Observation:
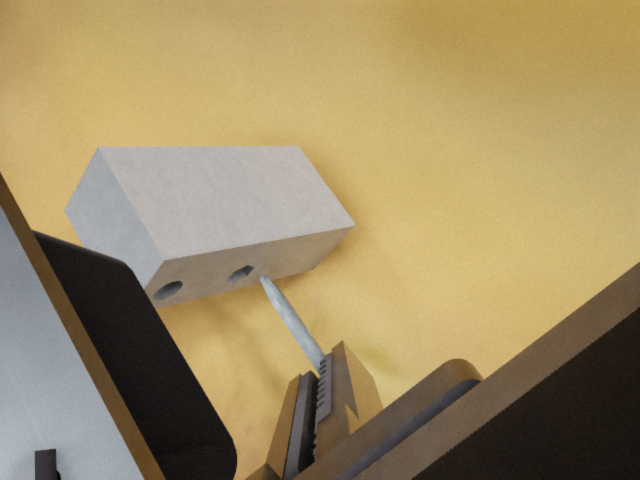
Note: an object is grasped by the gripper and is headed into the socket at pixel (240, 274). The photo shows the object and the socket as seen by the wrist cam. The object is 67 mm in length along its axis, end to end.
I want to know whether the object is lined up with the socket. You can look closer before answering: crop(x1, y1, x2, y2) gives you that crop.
crop(190, 240, 310, 360)
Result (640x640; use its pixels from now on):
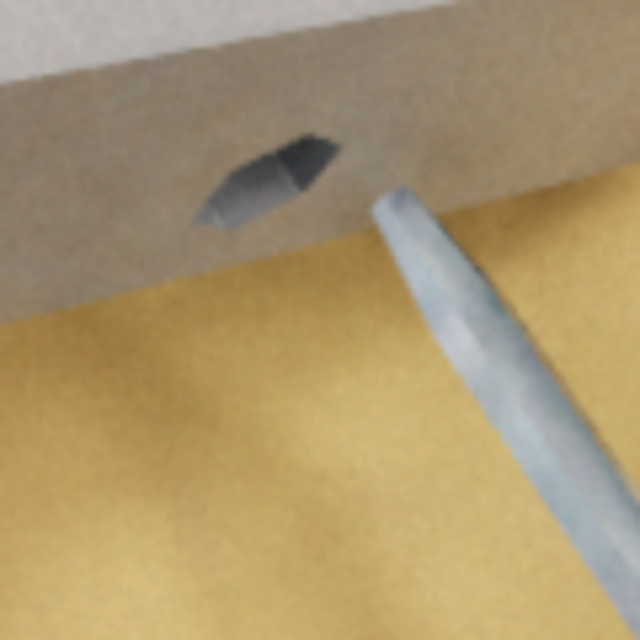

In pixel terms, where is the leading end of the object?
[391, 200]

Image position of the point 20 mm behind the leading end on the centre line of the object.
[602, 509]

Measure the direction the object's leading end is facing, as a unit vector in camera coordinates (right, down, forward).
[-0.55, -0.74, 0.39]

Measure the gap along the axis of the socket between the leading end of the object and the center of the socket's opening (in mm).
1.6 mm

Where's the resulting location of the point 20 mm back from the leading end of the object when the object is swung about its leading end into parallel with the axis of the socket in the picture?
[599, 521]

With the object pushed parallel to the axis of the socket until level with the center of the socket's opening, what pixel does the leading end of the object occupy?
[376, 176]

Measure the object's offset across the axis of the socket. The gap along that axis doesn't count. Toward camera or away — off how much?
8.0 mm away from the camera.

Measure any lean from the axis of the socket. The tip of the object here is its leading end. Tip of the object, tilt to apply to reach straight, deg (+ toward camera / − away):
4.8°

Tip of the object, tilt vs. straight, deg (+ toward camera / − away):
-4.8°
